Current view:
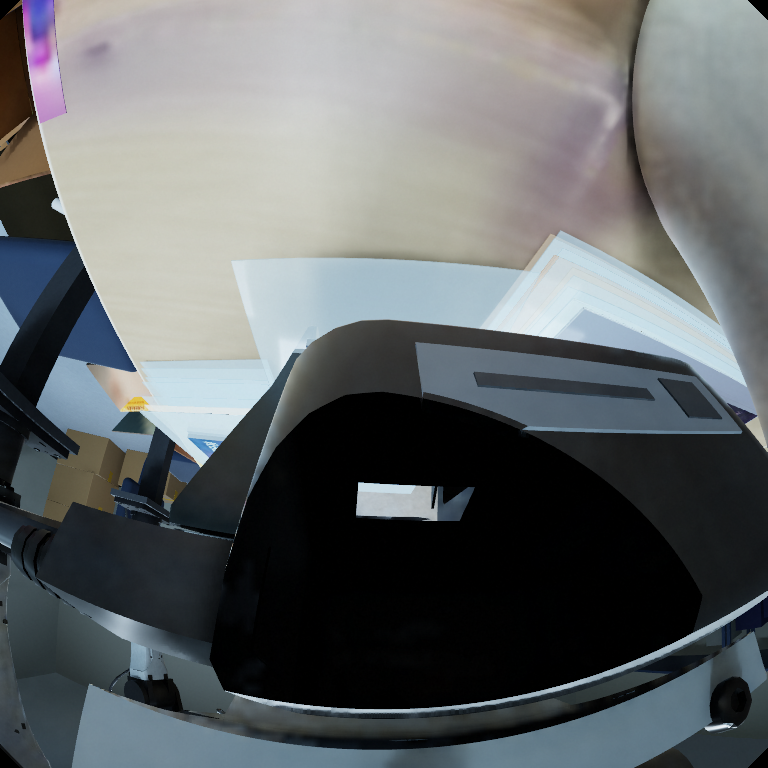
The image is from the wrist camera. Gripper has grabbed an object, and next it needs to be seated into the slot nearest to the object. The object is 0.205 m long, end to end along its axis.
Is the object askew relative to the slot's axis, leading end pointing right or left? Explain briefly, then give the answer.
Leading end at (359, 491)
50 mm back along its center line: (362, 469)
If it were straight, that would be at (356, 470)
The difference has a component of 5.8 px right
At about 1.67 px/mm, that's 5.8 / 1.67 = 3.5 mm
Its back end leans asin(3.5 / 50) = 4° that way, so its leading end points left
Answer: left
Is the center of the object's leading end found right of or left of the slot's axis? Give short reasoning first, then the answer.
Leading end at (359, 491), slot at (382, 518)
Gap along the axis ≈ 29.2 mm
Pushed straight in, it lands at (361, 500)
Its miss has a component of 21.7 px left
Scale that way ≈ 1.26 px/mm
Offset = 21.7 / 1.26 = 17.2 mm
Answer: left
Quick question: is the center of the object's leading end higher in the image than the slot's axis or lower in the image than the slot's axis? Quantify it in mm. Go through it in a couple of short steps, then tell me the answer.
Leading end at (359, 491), slot at (382, 518)
Gap along the axis ≈ 29.2 mm
Pushed straight in, it lands at (361, 500)
Its miss has a component of 17.6 px up in the image
Scale that way ≈ 1.21 px/mm
Offset = 17.6 / 1.21 = 14.5 mm
Answer: 14.5 mm higher
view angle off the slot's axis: 11 deg
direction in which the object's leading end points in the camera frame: [-0.09, 0.53, 0.84]
